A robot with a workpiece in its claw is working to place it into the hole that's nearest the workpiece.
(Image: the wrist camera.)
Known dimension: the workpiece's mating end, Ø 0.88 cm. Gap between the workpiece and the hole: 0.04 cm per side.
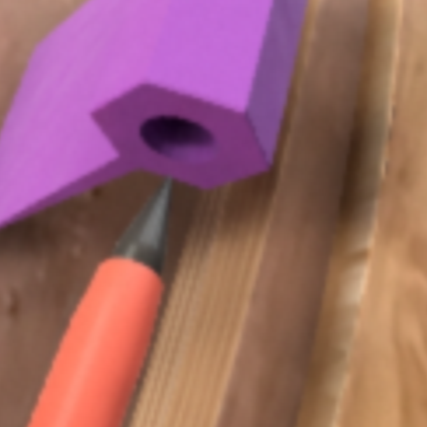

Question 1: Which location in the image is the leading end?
(169, 177)

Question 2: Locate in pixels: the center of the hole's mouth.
(179, 140)

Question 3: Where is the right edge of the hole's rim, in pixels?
(219, 152)

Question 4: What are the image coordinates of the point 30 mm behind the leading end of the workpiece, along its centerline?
(82, 407)

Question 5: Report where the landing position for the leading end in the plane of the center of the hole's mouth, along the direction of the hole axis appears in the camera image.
(180, 142)

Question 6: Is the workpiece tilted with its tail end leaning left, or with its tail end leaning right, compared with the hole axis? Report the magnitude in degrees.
left, 4 degrees

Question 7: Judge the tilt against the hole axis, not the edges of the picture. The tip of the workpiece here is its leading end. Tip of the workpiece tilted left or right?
Right

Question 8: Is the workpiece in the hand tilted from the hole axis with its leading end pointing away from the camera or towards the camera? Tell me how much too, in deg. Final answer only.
away, 2 degrees
